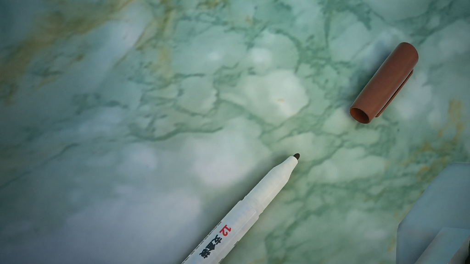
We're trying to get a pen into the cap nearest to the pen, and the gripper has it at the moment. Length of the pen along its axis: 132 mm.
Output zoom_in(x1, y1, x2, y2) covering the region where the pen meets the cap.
zoom_in(210, 30, 420, 240)
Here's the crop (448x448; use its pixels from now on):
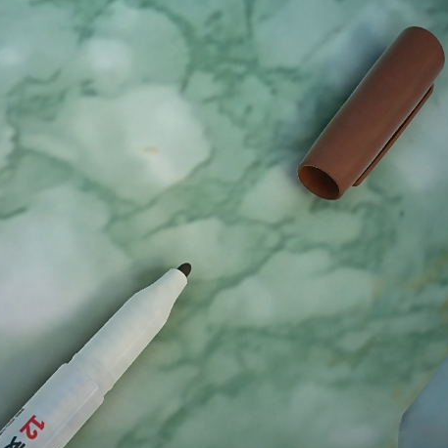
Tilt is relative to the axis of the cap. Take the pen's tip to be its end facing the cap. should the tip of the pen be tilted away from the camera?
no
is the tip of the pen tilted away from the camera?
yes
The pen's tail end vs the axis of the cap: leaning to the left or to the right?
Left
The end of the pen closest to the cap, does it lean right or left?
It leans right.
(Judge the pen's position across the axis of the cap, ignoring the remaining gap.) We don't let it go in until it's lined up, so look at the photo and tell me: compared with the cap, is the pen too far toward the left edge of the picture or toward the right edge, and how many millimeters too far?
Toward the left edge, 9.9 mm
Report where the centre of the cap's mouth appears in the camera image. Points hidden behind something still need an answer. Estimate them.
(319, 182)
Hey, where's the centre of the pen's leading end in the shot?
(189, 264)
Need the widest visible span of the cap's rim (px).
47 px
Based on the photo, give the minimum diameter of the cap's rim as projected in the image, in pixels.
23 px
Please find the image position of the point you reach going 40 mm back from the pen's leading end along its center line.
(56, 411)
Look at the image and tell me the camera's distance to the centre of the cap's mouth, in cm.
24.2 cm
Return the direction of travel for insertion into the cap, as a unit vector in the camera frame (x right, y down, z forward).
[0.62, -0.70, 0.35]
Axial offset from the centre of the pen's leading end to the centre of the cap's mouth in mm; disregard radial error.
31.8 mm
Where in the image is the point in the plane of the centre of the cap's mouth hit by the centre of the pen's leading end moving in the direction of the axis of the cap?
(280, 152)
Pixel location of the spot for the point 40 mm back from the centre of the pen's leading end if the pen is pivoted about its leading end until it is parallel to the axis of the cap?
(62, 421)
